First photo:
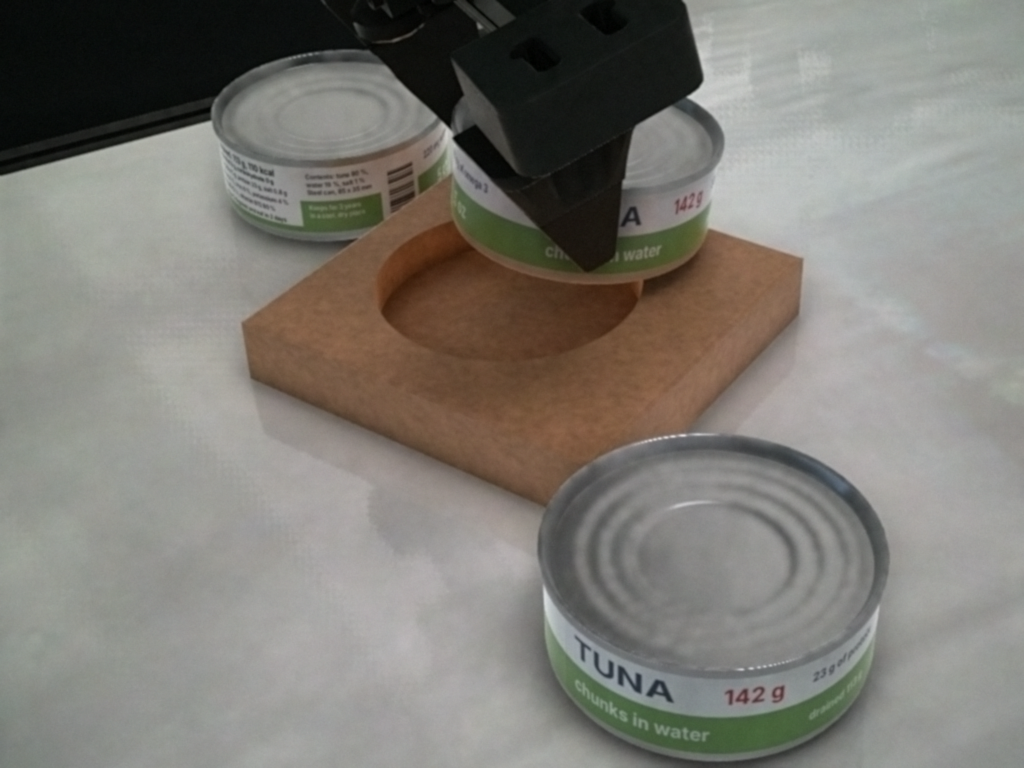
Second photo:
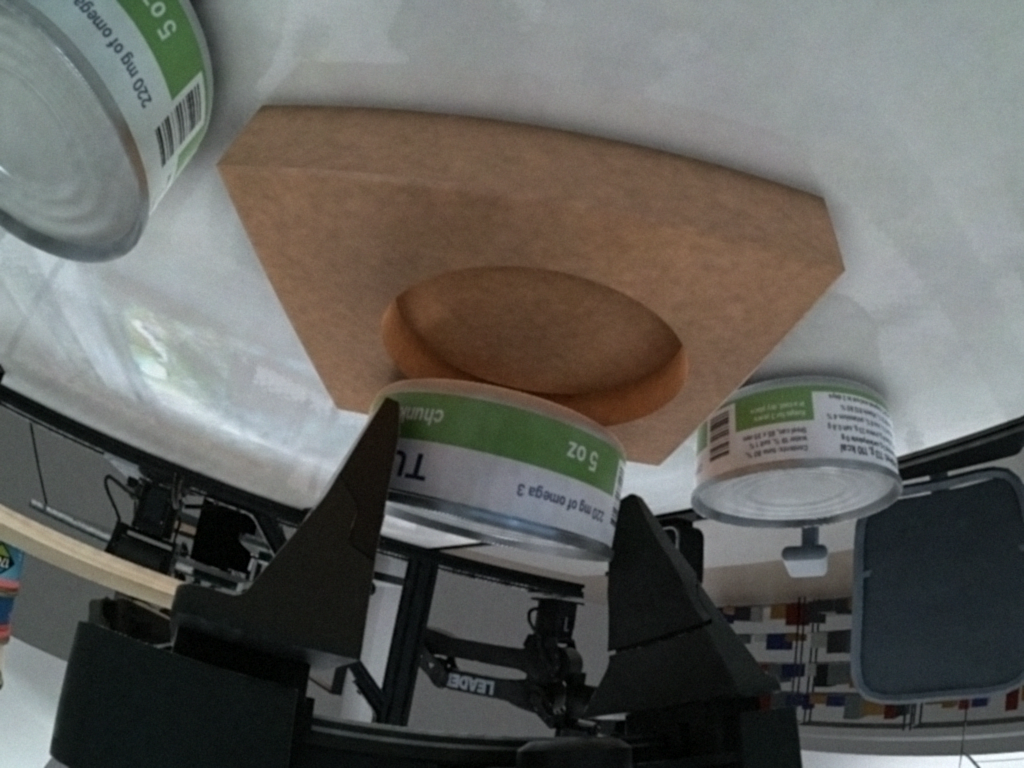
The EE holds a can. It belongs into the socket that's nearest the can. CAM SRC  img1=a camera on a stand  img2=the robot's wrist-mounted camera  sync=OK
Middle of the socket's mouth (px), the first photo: (508, 281)
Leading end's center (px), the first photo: (578, 223)
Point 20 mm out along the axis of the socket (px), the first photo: (505, 227)
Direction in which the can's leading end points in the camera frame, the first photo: [-0.07, 0.83, 0.56]
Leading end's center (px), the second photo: (500, 427)
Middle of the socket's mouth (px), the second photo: (531, 367)
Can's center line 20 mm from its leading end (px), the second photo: (486, 487)
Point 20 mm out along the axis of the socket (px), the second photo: (520, 434)
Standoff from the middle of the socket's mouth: 6.8 mm
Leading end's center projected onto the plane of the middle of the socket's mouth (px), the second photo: (504, 409)
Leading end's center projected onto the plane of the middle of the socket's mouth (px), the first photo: (578, 241)
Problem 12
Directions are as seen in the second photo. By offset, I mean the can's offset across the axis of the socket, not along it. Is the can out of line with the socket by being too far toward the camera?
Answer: No
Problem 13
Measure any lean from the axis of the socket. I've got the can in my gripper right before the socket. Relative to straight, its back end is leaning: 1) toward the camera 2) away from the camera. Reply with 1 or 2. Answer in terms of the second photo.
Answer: 2
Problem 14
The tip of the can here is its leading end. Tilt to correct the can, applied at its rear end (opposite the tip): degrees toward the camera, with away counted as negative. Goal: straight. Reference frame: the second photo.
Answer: 6°
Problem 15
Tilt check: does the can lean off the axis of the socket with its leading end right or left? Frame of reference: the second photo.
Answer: Right
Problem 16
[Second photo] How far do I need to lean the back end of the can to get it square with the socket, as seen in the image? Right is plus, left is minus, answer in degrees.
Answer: 3°
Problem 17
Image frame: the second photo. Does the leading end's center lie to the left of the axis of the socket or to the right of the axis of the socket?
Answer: Left
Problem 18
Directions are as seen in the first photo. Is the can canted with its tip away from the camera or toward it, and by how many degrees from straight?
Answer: Tip toward the camera, 3°
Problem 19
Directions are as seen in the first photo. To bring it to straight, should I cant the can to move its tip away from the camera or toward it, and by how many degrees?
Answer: Tip away from the camera, 3°
